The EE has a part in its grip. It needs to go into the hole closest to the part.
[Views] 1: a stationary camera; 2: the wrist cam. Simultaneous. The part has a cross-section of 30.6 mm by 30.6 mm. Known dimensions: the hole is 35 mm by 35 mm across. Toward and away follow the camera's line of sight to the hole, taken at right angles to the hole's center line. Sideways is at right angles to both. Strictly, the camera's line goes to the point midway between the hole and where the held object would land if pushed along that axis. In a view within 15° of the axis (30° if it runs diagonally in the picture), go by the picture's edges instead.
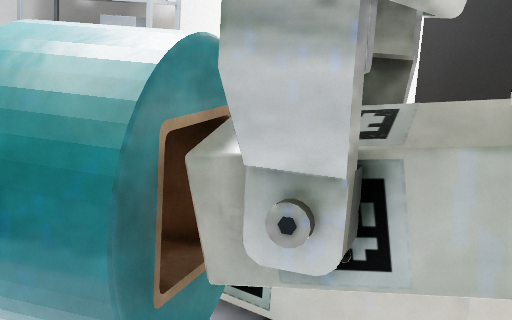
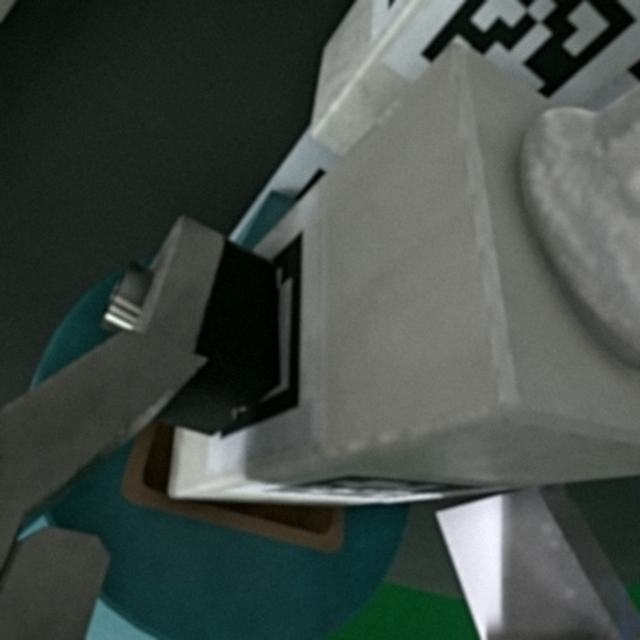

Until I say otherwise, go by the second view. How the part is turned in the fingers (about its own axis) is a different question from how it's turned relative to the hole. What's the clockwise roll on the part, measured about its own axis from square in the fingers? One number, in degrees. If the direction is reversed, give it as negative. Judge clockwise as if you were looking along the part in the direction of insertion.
-11

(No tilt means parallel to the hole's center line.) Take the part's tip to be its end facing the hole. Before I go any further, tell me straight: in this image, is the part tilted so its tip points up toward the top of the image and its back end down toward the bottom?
Yes

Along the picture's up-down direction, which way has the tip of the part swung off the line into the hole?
Upward

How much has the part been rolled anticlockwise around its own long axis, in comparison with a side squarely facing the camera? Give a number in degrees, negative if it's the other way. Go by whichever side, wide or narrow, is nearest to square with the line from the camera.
-29

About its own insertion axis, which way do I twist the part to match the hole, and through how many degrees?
Clockwise, through 11 degrees.

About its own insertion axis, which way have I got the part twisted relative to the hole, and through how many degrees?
Counterclockwise, through 11 degrees.

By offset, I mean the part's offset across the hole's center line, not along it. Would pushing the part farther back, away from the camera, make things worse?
No

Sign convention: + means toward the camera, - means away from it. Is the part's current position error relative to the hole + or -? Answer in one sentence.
The error is +.

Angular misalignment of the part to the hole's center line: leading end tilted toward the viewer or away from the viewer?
away

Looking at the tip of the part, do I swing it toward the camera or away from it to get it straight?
Toward
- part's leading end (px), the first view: (221, 193)
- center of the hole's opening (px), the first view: (197, 197)
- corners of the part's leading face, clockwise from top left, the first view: (182, 155), (234, 111), (253, 223), (207, 285)
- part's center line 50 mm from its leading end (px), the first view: (450, 193)
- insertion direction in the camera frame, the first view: [-0.94, -0.13, 0.31]
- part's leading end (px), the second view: (262, 411)
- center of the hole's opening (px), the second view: (259, 417)
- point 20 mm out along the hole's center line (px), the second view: (316, 374)
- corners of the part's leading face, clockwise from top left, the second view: (188, 314), (334, 347), (335, 506), (166, 498)
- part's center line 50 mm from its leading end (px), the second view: (487, 309)
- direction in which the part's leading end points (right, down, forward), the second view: [-0.53, 0.34, 0.78]
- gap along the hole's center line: 5 mm
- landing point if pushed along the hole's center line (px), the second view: (249, 421)
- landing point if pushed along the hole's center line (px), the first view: (200, 190)
